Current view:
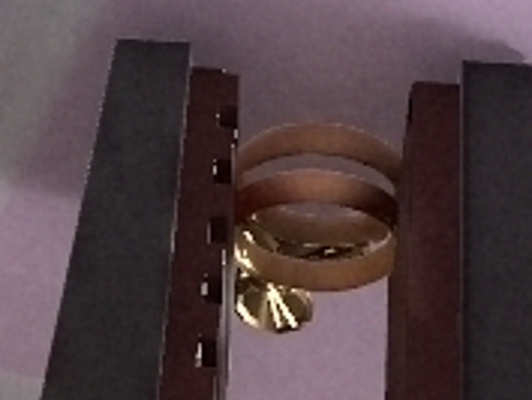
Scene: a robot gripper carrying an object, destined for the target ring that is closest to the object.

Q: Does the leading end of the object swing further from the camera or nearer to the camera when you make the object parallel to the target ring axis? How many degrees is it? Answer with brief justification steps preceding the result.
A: Leading end at x=311, y=218
10 mm back along its center line: x=303, y=350
If it were straight, that would be at x=299, y=349
The difference has a component of 0.0 px nearer to the camera
At about 7.44 px/mm, that's 0.0 / 7.44 = 0.0 mm
Its tail end leans asin(0.0 / 10) = 0° that way
Answer: 0°
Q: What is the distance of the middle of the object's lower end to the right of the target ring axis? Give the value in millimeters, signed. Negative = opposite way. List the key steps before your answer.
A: Leading end at x=311, y=218, target ring at x=323, y=202
Gap along the axis ≈ 1.2 mm
Pushed straight on, it lands at x=312, y=204
Its miss has a component of 11.5 px to the left
Scale that way ≈ 14.87 px/mm
Offset = 11.5 / 14.87 = 0.8 mm
Answer: -0.8
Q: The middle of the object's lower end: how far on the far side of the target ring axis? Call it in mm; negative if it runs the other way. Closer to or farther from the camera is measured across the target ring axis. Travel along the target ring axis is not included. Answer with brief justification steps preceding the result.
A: Leading end at x=311, y=218, target ring at x=323, y=202
Gap along the axis ≈ 1.2 mm
Pushed straight on, it lands at x=312, y=204
Its miss has a component of 2.1 px further from the camera
Scale that way ≈ 8.03 px/mm
Offset = 2.1 / 8.03 = 0.3 mm
Answer: 0.3
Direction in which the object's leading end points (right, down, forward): [0.01, -0.84, 0.54]
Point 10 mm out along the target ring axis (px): x=313, y=332
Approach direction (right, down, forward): [0.04, -0.84, 0.55]
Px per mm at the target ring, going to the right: 14.9
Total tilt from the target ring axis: 1°
